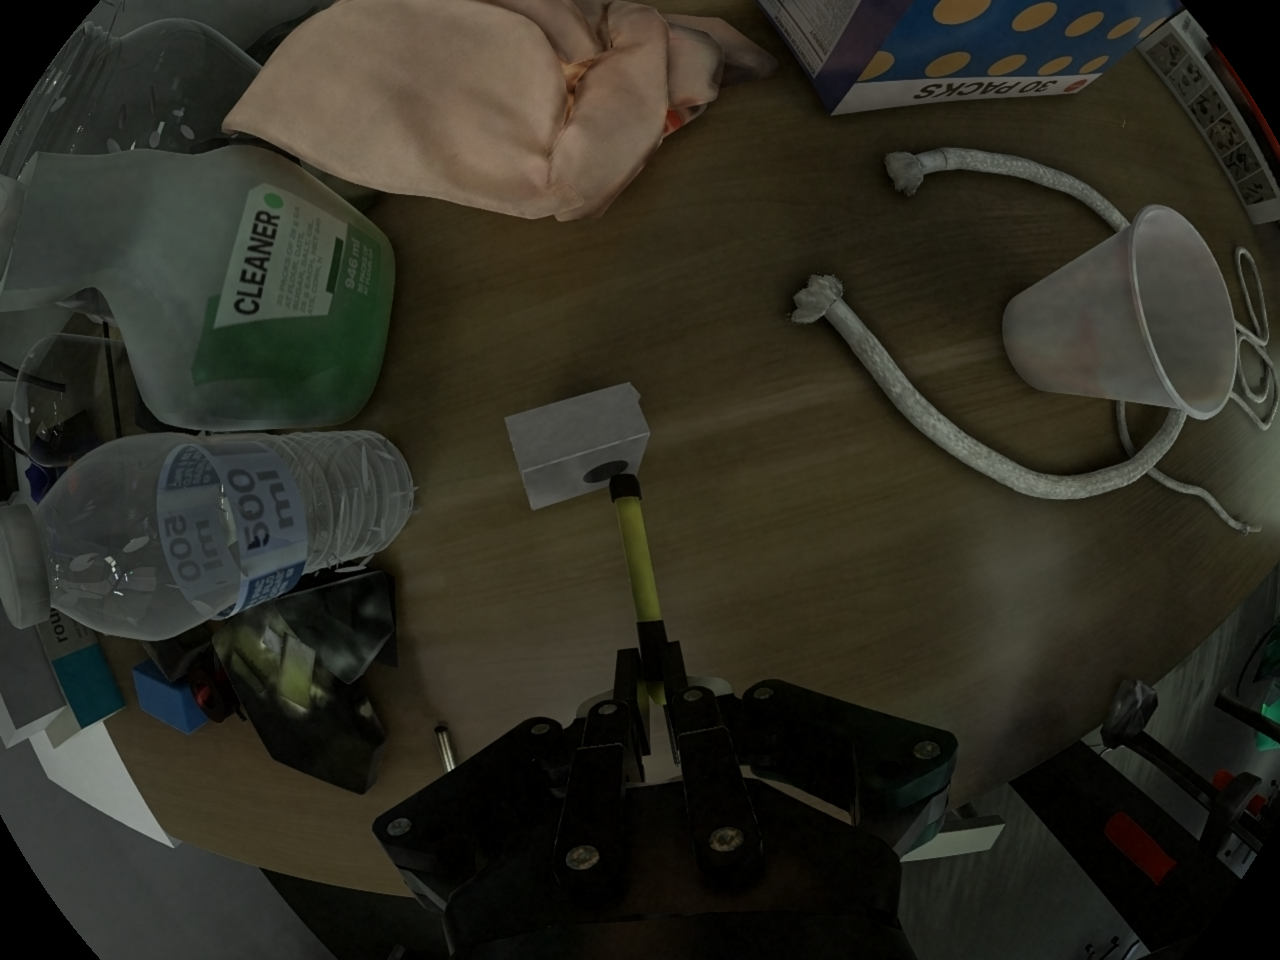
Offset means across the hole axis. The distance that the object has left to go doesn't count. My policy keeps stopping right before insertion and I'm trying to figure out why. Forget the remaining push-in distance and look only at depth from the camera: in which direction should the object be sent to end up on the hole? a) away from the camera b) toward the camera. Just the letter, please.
b
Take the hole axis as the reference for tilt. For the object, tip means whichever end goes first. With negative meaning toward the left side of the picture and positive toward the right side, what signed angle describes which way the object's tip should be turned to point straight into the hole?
-15.5°
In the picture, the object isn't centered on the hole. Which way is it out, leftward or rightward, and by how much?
Rightward, 5.3 mm
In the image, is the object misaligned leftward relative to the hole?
No
